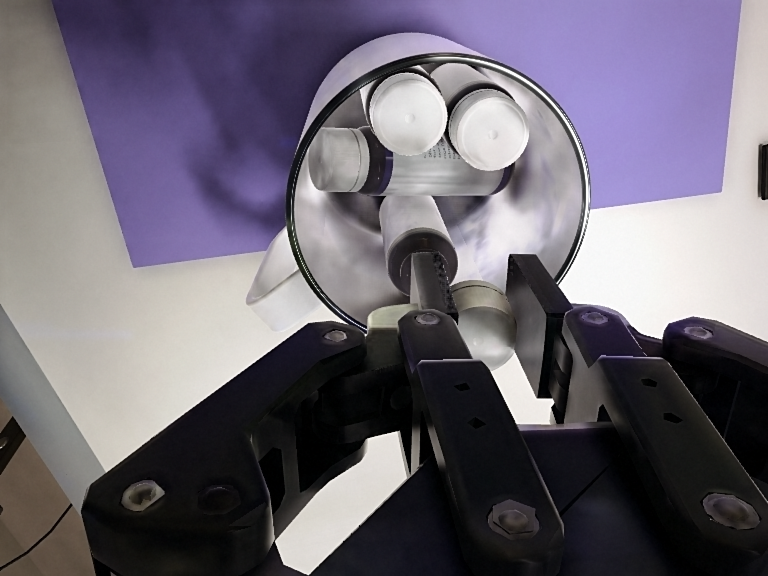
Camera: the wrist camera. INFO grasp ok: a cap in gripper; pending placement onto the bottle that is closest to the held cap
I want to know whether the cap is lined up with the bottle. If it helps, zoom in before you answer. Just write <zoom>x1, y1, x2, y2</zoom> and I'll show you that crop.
<zoom>360, 200, 560, 400</zoom>
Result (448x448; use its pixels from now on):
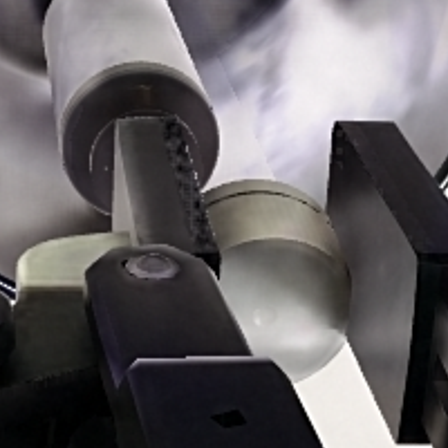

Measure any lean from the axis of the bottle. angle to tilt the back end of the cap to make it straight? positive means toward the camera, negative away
+4.2°

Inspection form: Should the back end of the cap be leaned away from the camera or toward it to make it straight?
The back end should be leaned 4.2° toward the camera.
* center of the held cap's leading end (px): [246, 255]
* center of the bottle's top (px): [147, 172]
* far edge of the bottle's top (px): [164, 220]
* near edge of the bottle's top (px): [131, 123]
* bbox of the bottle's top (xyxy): [92, 120, 203, 222]
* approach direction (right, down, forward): [-0.05, -0.41, 0.91]
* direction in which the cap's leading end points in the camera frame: [-0.04, -0.48, 0.87]
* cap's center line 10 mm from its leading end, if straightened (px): [261, 294]
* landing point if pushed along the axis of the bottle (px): [204, 145]
